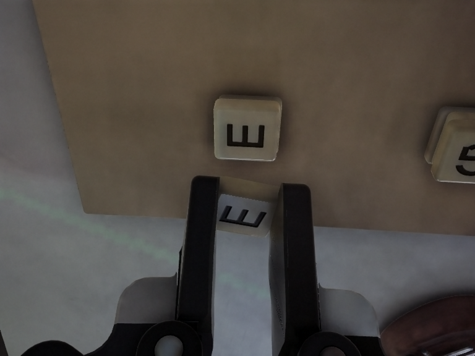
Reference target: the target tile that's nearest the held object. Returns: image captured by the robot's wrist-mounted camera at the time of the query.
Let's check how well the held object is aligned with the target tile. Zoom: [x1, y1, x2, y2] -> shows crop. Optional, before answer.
[160, 90, 350, 280]
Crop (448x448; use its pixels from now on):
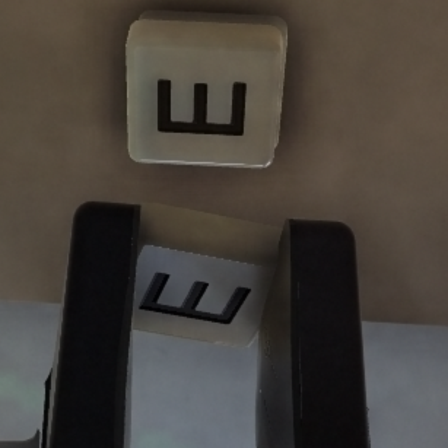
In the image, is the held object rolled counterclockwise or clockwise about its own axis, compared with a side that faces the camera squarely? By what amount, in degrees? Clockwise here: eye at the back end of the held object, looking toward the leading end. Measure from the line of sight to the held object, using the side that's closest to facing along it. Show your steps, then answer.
Across its leading end, its midline runs from [117, 247] to [276, 277]
Square to the camera, that would run from [115, 260] to [281, 264]
So it's rolled about 16° clockwise
=> Clockwise, 16°
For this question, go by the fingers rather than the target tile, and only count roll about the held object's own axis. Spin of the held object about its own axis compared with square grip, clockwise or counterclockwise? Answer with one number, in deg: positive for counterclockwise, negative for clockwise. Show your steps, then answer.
Across its leading end, its midline runs from [117, 247] to [276, 277]
Square in the fingers, that would run from [115, 257] to [280, 267]
So it's rolled about 12° clockwise
=> -12
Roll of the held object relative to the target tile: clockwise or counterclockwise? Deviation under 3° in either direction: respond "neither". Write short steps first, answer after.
Across its leading end, its midline runs from [117, 247] to [276, 277]
Matched to the target tile, that would run from [115, 260] to [281, 264]
So it's rolled about 16° clockwise
=> Clockwise
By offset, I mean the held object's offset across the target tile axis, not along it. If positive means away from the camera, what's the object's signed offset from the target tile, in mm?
+7.8 mm
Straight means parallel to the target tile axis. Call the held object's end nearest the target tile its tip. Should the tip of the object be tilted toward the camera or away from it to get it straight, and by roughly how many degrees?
Away from the camera, 14°
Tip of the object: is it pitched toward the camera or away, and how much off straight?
Toward, 14°
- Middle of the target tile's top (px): [201, 108]
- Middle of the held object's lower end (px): [198, 262]
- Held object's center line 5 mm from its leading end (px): [197, 298]
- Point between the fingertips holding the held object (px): [209, 261]
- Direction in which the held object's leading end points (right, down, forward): [0.03, -0.79, 0.61]
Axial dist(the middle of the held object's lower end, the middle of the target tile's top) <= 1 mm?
No
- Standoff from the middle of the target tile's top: 20.7 mm
